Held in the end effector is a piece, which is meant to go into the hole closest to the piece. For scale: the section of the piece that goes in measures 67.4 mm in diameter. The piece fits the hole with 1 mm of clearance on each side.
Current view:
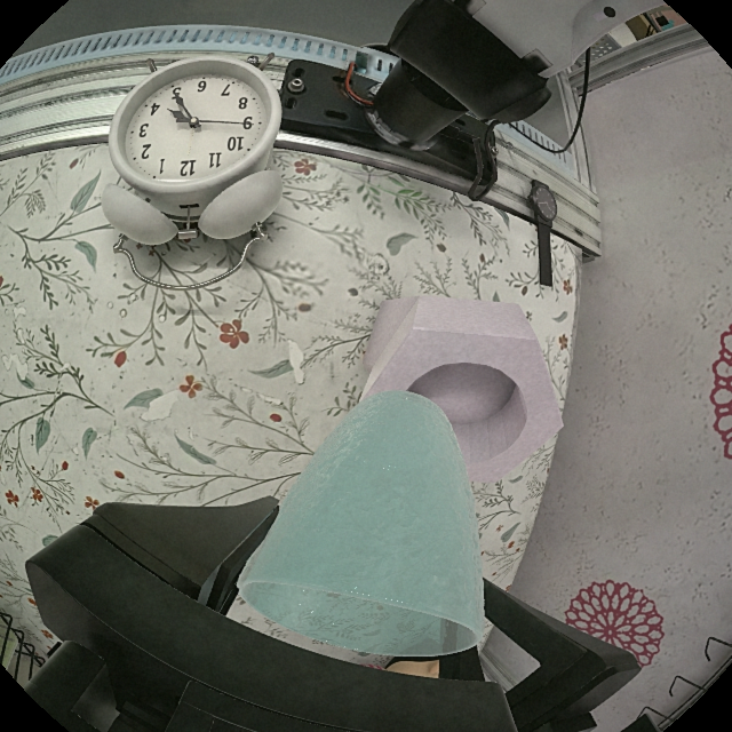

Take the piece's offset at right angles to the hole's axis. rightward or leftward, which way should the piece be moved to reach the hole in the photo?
rightward
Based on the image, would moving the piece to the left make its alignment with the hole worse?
Yes
